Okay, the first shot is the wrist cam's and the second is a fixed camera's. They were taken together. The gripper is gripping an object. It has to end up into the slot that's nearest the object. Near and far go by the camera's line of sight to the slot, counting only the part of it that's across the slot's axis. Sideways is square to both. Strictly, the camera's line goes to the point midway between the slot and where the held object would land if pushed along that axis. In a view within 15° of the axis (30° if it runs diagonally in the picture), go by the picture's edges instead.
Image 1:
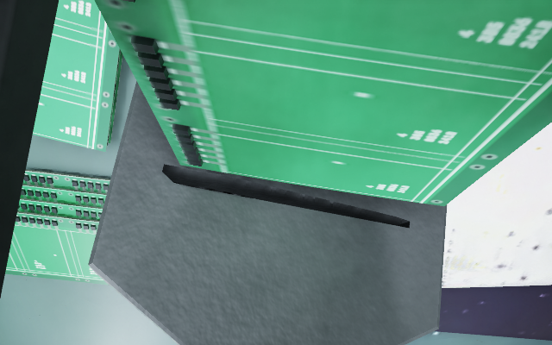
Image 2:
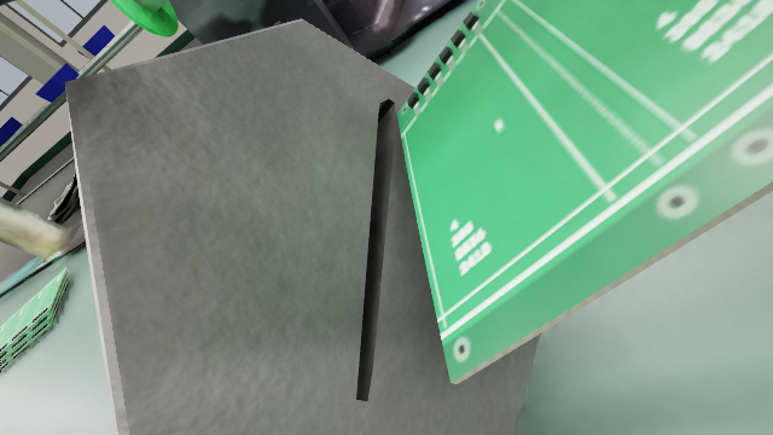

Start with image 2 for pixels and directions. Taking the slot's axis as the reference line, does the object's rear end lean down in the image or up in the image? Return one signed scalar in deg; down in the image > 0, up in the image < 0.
-8

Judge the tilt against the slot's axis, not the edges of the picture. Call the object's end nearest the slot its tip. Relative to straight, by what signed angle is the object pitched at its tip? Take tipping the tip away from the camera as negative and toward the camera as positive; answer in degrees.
+13°

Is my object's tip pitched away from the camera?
No.

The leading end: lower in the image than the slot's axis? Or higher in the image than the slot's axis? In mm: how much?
Lower, 3 mm
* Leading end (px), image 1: [311, 184]
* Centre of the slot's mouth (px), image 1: [292, 197]
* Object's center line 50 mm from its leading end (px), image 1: [327, 116]
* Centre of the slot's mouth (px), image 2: [381, 211]
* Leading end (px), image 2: [415, 200]
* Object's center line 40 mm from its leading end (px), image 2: [560, 36]
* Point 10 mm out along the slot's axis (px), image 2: [404, 191]
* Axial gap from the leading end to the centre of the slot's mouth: 11 mm
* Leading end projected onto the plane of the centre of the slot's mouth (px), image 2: [388, 222]
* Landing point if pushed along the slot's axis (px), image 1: [299, 191]
